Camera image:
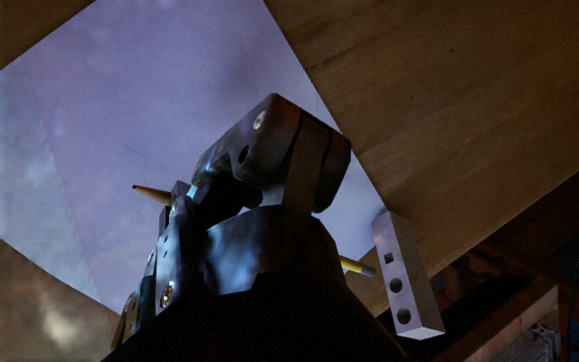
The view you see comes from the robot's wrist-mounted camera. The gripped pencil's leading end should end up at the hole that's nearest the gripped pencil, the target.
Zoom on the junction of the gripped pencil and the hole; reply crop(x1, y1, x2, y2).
crop(340, 240, 440, 340)
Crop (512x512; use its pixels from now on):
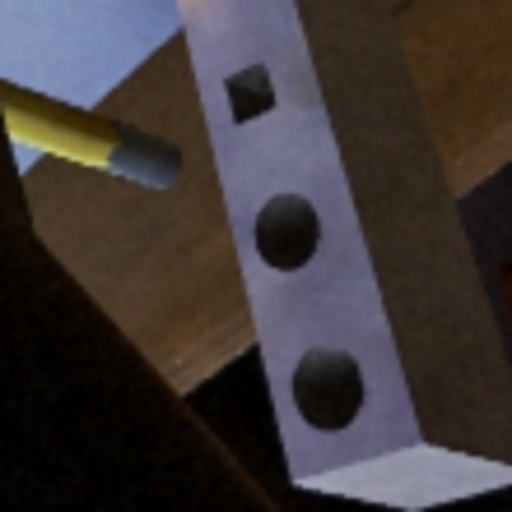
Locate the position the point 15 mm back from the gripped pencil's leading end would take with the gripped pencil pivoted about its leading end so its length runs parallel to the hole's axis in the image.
(95, 141)
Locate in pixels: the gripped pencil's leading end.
(165, 165)
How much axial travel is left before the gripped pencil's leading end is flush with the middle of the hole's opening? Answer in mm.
27 mm
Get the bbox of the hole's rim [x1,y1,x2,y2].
[254, 192, 319, 270]
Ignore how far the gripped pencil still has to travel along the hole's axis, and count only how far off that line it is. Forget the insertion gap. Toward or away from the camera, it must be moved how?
Toward the camera
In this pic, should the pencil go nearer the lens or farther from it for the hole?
Nearer
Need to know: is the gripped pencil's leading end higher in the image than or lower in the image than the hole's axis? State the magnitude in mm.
4 mm higher
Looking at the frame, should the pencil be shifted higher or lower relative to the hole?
Lower
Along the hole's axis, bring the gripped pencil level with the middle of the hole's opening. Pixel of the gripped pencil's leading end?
(280, 205)
